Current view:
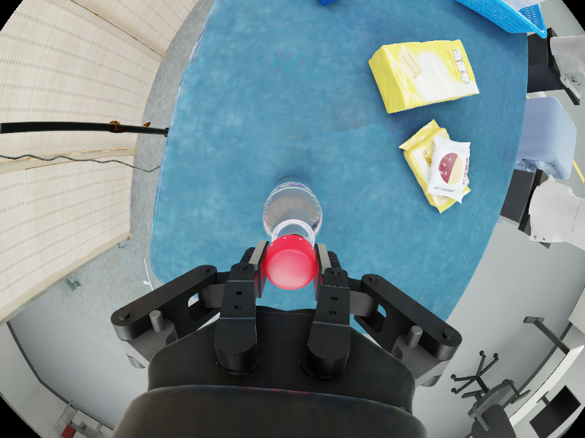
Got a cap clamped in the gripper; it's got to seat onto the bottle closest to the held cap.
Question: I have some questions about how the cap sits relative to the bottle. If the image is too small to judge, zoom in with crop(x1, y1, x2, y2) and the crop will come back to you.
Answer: crop(220, 200, 320, 300)
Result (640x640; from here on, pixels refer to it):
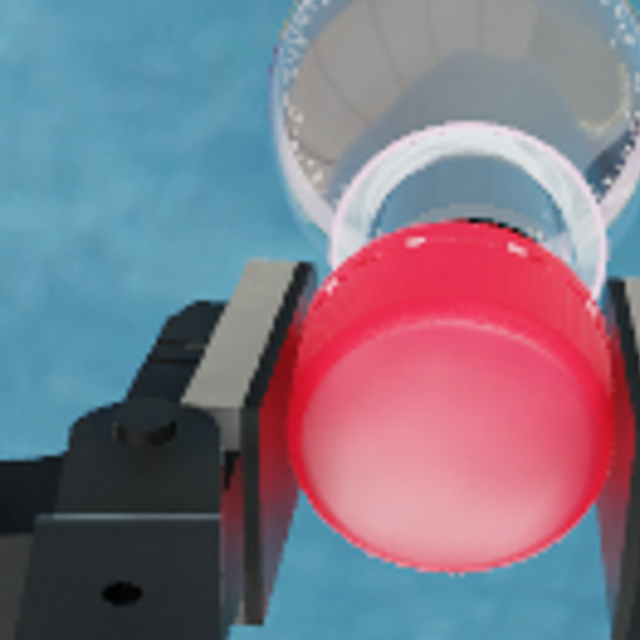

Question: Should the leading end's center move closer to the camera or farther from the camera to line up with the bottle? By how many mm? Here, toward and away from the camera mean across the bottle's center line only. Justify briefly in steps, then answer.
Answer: Leading end at (454, 360), bottle at (471, 310)
Gap along the axis ≈ 16.4 mm
Pushed straight on, it lands at (454, 297)
Its miss has a component of 13.5 px closer to the camera
Scale that way ≈ 8.35 px/mm
Offset = 13.5 / 8.35 = 1.6 mm
Answer: farther, 1.6 mm

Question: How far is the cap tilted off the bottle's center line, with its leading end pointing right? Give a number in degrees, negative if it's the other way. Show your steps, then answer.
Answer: Leading end at (454, 360)
10 mm back along its center line: (452, 412)
If it were straight, that would be at (454, 405)
The difference has a component of 2.8 px left
At about 10.74 px/mm, that's 2.8 / 10.74 = 0.3 mm
Its back end leans asin(0.3 / 10) = 2° that way, so its leading end points right
Answer: 2

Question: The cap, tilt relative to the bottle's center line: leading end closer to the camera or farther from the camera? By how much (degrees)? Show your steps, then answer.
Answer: If it were straight, the cap would be seen about 25° from end-on
It's seen about 29° from end-on
Its back end leans 29 - 25 = 4° farther from the camera, so its leading end points closer to the camera
Answer: closer, 4°
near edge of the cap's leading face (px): (451, 220)
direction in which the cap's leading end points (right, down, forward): [0.02, -0.35, 0.94]
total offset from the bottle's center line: 2.4 mm
